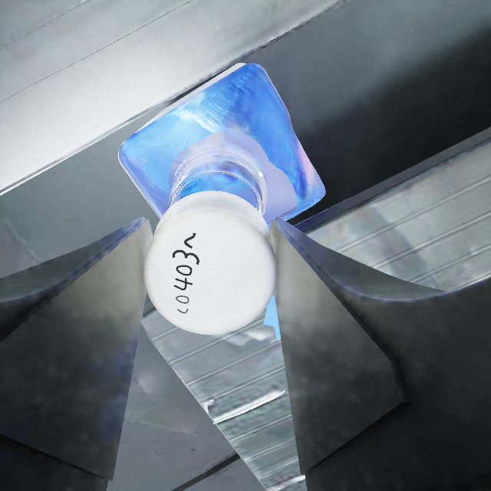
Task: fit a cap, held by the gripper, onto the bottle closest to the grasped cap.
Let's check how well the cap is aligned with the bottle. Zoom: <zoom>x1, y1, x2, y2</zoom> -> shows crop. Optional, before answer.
<zoom>110, 110, 320, 320</zoom>
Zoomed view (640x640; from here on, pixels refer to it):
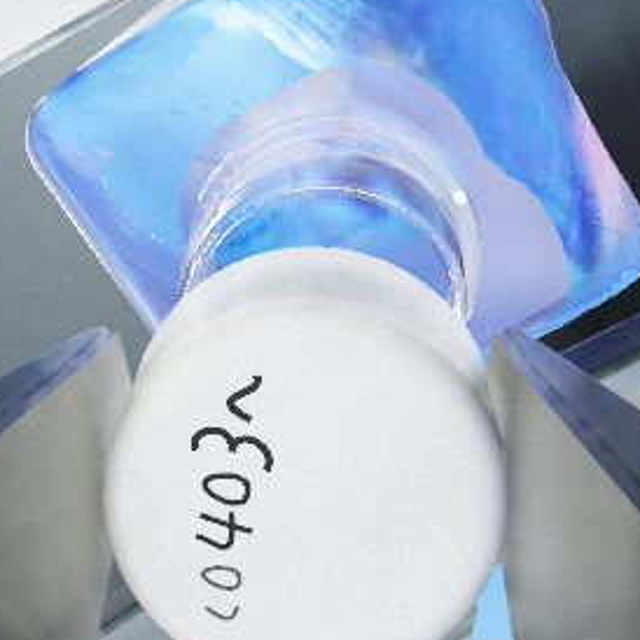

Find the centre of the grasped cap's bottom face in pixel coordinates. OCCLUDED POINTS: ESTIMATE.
(314, 424)

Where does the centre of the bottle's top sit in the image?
(321, 323)

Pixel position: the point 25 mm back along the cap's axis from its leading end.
(308, 506)

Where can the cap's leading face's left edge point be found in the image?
(133, 410)

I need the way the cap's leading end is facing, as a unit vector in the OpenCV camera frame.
[-0.05, -0.30, 0.95]

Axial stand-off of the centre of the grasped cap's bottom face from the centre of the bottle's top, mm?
6.0 mm

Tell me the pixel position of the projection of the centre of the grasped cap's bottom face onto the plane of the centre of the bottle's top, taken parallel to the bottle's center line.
(316, 402)

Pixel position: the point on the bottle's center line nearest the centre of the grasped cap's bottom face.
(320, 342)

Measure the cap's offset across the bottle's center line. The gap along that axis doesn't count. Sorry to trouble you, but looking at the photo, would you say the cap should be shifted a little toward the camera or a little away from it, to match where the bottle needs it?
toward

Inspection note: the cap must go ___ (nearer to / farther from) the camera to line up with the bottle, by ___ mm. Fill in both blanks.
Nearer to, 9.9 mm

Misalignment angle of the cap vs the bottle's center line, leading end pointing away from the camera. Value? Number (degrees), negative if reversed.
6.5

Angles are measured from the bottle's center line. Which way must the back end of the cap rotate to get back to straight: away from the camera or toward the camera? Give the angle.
Away from the camera, 6.5°
